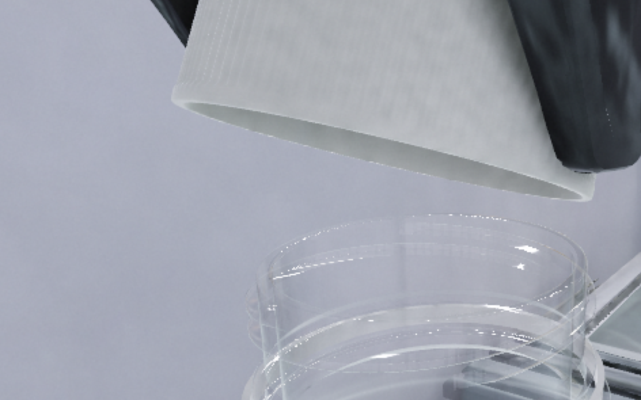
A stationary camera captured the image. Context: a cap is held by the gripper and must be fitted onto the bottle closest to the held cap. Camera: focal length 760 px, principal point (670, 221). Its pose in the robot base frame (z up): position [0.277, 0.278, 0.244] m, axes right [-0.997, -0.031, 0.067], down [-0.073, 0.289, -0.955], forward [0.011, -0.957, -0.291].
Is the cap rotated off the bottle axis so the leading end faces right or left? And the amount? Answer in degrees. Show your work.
Leading end at (399, 158)
10 mm back along its center line: (420, 70)
If it were straight, that would be at (396, 65)
The difference has a component of 24.0 px right
At about 9.8 px/mm, that's 24.0 / 9.8 = 2.4 mm
Its tail end leans asin(2.4 / 10) = 14° that way, so its leading end points left
Final answer: 14° left
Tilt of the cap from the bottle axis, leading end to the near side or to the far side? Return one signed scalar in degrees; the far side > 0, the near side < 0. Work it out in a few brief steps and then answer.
If it were straight, the cap would be seen about 77° from end-on
It's seen about 94° from end-on
Its tail end leans 94 - 77 = 17° to the far side, so its leading end points to the near side
Final answer: -17
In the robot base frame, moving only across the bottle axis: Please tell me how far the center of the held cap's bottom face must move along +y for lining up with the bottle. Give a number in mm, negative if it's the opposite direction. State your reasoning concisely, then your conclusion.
Move right ≈ 3.1 mm, along [-0.94, -0.34, 0.00]
Move to the far side ≈ 3.5 mm, along [0.34, -0.94, 0.00]
y: 3.1 × -0.34 + 3.5 × -0.94 = -4.3 mm
Final answer: -4.3
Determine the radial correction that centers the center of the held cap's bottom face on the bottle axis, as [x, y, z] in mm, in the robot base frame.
[-1.7, -4.4, 0.0]
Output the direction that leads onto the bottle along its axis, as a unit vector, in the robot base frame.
[0.00, 0.00, -1.00]
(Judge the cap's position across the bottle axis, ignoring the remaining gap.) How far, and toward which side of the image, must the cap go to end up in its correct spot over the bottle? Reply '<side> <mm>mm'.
right 3.1mm
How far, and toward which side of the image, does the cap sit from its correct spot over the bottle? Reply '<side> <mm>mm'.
left 3.1mm
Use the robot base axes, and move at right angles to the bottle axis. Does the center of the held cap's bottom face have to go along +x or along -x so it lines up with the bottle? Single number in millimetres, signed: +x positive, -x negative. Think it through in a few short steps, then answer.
Move right ≈ 3.1 mm, along [-0.94, -0.34, 0.00]
Move to the far side ≈ 3.5 mm, along [0.34, -0.94, 0.00]
x: 3.1 × -0.94 + 3.5 × 0.34 = -1.7 mm
Final answer: -1.7
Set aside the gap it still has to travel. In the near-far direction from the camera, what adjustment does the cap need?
Move it farther from the camera.
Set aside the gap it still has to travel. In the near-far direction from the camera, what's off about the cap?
It's too near the camera.
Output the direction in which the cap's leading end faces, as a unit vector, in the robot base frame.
[0.13, 0.35, -0.93]
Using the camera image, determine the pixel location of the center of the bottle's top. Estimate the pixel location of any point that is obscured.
(431, 256)
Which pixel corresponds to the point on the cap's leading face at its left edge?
(178, 107)
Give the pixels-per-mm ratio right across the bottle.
8.7
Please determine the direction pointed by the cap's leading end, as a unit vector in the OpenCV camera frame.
[-0.21, 0.98, -0.06]
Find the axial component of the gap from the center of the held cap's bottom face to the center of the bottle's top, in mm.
12.9
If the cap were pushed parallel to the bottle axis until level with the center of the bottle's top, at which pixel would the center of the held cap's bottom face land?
(403, 268)
